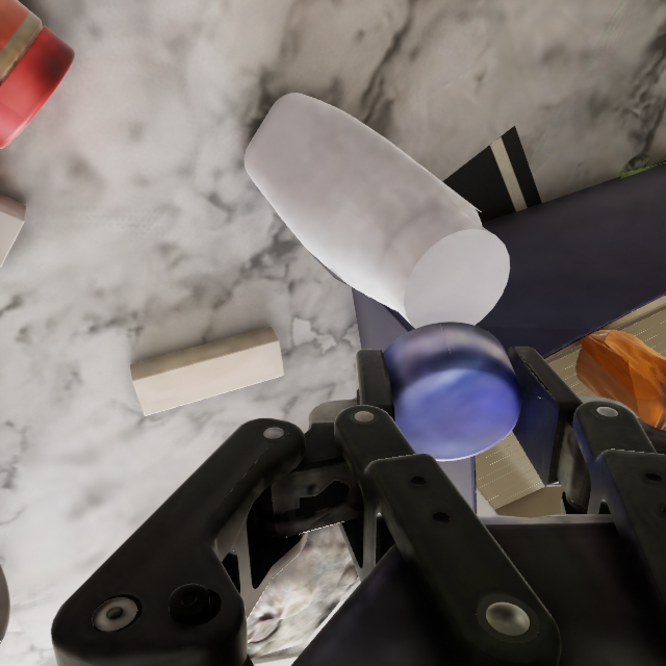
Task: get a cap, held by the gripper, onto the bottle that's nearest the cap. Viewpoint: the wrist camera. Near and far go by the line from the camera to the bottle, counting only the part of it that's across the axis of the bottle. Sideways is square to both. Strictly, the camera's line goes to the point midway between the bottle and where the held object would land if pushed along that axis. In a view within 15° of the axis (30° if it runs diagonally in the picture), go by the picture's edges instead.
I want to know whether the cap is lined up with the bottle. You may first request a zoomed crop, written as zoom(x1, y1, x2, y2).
zoom(160, 180, 540, 560)
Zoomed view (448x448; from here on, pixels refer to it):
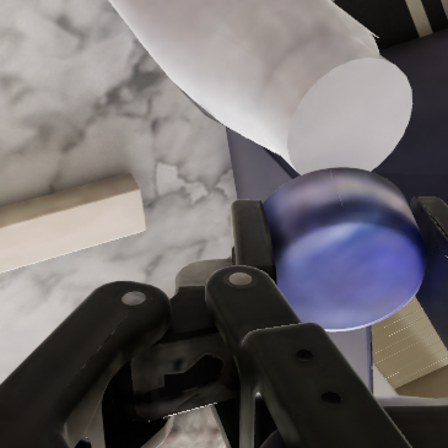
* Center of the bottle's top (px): (350, 125)
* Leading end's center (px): (330, 230)
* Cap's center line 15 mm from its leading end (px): (340, 274)
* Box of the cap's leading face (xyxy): [251, 166, 409, 285]
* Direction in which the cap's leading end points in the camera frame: [-0.01, -0.62, 0.79]
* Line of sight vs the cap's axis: 43°
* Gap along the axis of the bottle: 16.5 mm
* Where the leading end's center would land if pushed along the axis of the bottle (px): (298, 194)

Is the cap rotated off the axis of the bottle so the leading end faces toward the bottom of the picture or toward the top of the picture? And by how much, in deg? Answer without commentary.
Up, 18°

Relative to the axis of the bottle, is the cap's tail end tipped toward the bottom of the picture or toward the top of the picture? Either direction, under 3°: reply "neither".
Down

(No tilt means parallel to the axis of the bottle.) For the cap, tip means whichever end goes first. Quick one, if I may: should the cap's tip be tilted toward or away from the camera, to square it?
Toward

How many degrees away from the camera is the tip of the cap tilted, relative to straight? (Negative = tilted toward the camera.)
10°

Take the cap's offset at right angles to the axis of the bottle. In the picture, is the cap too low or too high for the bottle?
It's too low in the picture.
